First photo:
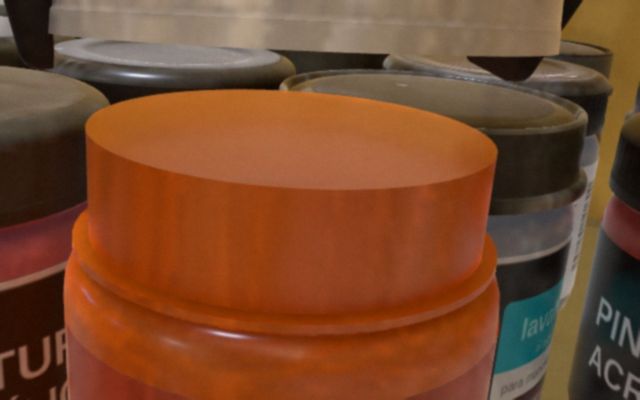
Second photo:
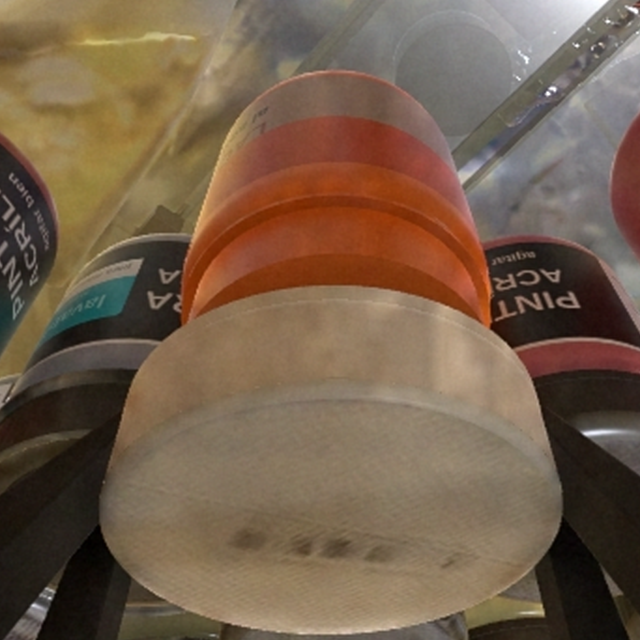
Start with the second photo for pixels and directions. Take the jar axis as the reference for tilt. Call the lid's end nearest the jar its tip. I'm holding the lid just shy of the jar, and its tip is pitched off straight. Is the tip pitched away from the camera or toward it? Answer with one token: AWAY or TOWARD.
TOWARD
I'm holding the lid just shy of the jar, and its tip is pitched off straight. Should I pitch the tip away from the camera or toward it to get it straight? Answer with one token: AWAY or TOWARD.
AWAY
